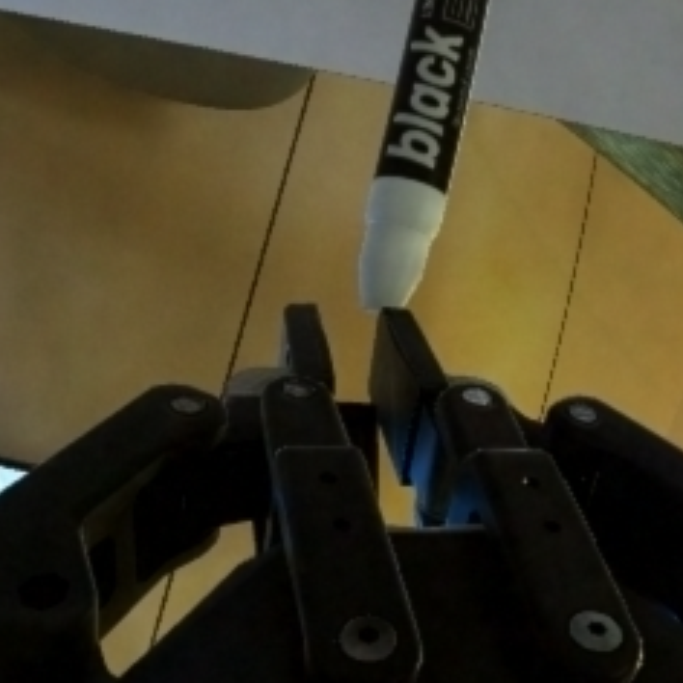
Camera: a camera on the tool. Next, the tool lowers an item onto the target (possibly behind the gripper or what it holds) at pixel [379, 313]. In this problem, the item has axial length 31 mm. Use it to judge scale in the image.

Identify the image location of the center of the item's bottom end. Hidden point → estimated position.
(342, 401)
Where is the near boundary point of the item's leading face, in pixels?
(342, 402)
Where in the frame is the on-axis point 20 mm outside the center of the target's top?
(355, 402)
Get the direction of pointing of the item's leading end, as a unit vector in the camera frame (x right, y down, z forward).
[0.06, -1.00, 0.04]
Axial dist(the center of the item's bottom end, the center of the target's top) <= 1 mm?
No
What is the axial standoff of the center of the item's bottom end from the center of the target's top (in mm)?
21 mm
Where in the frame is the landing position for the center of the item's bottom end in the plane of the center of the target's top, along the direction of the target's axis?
(367, 309)
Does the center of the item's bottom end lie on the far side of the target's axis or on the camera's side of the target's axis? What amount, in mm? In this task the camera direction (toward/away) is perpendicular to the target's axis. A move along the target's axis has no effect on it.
Unclear from this view: somewhere between 7 mm to the camera's side and 13 mm to the far side. A closer look or another angle would help.
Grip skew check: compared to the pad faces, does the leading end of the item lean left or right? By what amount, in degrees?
Can't tell exactly from this view: somewhere between 7 degrees left and 51 degrees right. A closer look or another angle would help.
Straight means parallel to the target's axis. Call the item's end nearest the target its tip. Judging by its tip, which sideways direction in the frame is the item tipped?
Left
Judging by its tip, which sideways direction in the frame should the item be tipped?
Right
